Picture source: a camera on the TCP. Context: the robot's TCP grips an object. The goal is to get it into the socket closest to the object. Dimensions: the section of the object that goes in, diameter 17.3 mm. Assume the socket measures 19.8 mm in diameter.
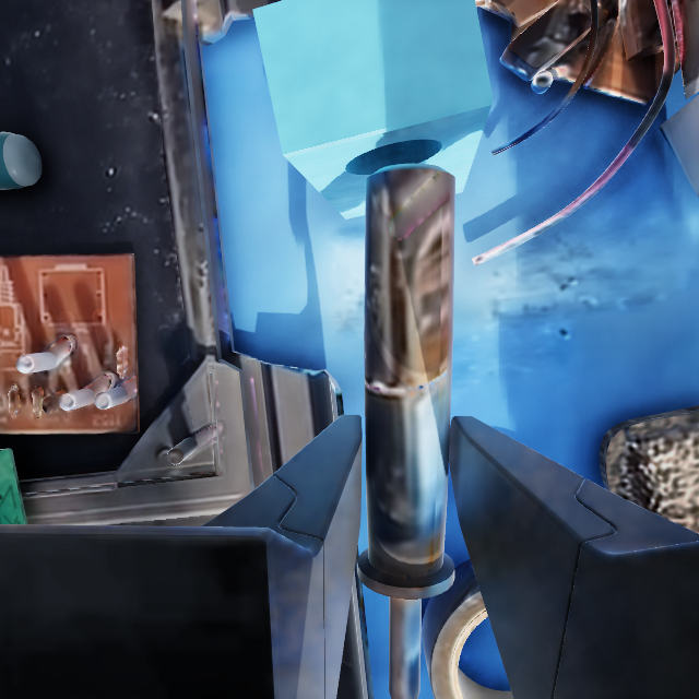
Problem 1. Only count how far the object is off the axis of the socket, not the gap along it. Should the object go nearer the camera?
No
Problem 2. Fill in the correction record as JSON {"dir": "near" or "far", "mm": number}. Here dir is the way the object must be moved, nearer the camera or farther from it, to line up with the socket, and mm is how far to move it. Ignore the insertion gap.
{"dir": "far", "mm": 5.4}
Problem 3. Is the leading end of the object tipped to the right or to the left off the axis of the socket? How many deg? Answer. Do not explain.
12° right
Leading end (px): (410, 172)
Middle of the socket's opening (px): (393, 158)
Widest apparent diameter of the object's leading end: 90 px
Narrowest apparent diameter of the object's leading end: 22 px
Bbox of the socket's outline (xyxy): [345, 139, 442, 174]
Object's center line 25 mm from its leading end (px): (408, 302)
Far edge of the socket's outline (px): (396, 170)
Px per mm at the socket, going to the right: 5.0
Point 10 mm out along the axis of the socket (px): (402, 207)
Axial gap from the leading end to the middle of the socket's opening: 4.7 mm
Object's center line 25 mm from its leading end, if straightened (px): (434, 299)
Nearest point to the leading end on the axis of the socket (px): (397, 181)
